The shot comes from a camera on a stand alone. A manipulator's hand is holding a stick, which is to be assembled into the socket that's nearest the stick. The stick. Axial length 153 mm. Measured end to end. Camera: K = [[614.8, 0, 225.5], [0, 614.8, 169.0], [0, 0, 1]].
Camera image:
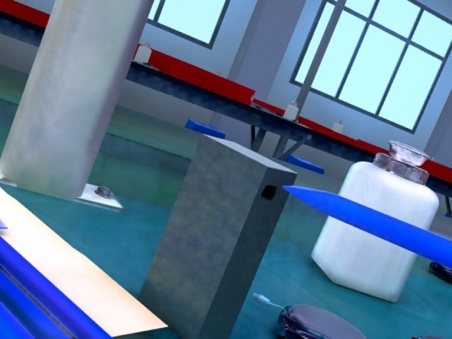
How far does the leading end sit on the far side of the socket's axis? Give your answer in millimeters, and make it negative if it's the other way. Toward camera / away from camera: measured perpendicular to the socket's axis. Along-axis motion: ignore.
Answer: -3
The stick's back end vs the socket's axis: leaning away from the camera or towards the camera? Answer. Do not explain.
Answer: towards
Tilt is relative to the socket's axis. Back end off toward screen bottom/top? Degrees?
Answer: Toward screen top, 4°
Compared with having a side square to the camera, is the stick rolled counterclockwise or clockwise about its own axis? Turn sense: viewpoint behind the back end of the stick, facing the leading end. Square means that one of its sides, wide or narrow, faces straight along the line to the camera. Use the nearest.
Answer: counterclockwise
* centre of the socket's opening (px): (268, 192)
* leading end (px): (288, 186)
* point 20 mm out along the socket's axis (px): (307, 213)
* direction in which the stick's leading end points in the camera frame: [-0.68, -0.30, 0.67]
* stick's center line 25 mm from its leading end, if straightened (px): (340, 213)
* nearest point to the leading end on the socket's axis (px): (284, 201)
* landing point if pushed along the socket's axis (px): (272, 178)
